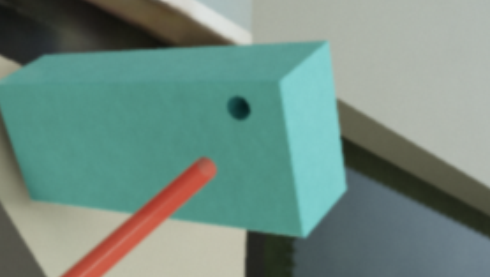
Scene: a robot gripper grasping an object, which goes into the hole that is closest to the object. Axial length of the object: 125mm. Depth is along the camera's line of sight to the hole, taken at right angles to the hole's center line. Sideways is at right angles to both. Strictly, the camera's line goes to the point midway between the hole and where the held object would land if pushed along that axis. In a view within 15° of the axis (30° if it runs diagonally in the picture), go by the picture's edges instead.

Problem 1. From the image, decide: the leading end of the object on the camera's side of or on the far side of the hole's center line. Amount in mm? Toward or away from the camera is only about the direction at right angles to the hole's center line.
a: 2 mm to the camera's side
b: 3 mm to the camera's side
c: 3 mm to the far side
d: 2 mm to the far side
b

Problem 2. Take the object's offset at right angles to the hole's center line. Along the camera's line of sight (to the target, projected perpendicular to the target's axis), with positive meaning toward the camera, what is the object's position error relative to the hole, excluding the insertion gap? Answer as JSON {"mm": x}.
{"mm": 3}

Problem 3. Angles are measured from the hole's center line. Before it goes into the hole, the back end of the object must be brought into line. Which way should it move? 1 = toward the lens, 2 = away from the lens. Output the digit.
1
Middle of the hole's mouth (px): [238, 108]
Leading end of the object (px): [206, 167]
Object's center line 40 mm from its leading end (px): [94, 264]
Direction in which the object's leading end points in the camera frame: [0.65, -0.54, 0.53]
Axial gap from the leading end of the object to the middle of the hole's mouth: 27 mm
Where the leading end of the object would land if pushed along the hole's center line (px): [261, 118]
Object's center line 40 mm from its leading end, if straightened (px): [102, 258]
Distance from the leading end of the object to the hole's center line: 7 mm
